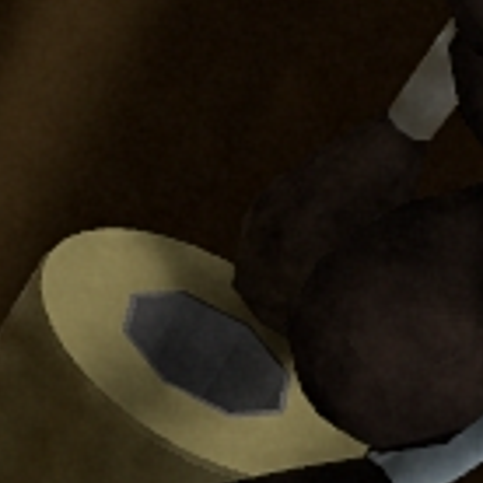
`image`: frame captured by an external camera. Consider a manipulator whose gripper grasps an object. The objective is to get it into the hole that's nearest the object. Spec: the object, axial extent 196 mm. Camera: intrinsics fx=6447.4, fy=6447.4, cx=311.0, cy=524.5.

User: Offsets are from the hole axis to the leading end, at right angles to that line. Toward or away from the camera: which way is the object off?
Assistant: Away from the camera
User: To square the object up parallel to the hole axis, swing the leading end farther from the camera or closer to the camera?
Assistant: farther
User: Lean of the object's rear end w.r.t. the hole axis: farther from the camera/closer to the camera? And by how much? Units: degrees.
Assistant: farther, 3°
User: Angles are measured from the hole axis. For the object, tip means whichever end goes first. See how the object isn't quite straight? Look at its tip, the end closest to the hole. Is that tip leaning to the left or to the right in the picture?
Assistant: Left
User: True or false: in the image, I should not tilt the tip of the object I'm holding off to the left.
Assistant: True
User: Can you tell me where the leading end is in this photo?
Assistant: [270, 317]
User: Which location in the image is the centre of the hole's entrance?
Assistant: [207, 353]
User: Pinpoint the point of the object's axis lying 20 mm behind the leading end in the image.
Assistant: [410, 123]
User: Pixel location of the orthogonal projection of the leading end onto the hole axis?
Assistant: [220, 333]
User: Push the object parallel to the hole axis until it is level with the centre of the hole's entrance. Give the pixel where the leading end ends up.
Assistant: [257, 337]
